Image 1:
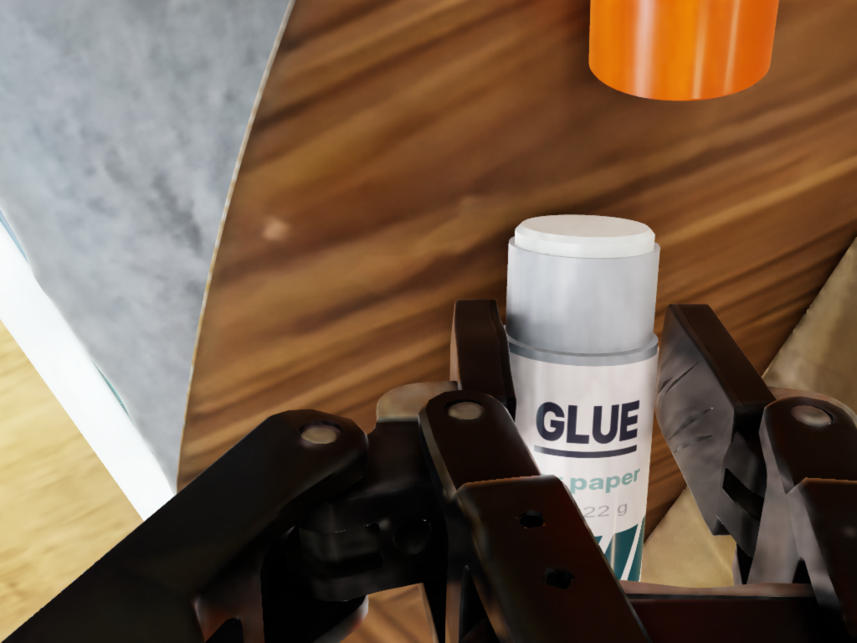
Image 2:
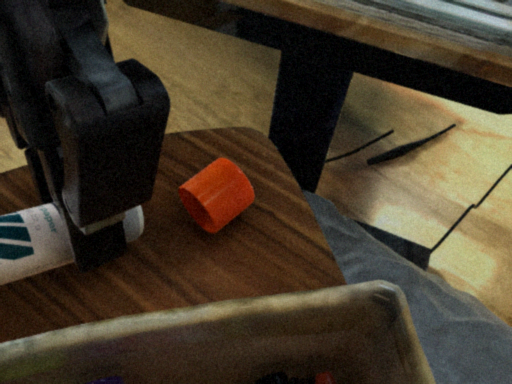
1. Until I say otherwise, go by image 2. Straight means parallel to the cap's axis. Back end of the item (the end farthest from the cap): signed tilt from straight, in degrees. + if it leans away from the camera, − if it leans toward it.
-12.8°
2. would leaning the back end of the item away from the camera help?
yes
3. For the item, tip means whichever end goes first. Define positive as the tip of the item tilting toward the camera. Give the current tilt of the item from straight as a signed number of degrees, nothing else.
-12.8
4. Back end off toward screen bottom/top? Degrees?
Toward screen top, 19.1°
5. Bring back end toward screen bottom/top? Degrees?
Toward screen bottom, 19.1°
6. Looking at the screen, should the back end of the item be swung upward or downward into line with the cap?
downward
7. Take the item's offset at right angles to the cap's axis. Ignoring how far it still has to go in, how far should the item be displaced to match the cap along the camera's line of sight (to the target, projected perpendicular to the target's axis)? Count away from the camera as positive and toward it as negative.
-4.3 mm
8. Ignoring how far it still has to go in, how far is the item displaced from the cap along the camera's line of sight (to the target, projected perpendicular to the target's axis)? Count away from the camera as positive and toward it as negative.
+4.3 mm
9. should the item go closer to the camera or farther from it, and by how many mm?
closer to the camera, 4.3 mm
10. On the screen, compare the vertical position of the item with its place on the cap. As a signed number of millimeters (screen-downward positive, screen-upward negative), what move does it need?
+17.0 mm
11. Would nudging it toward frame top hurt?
Yes
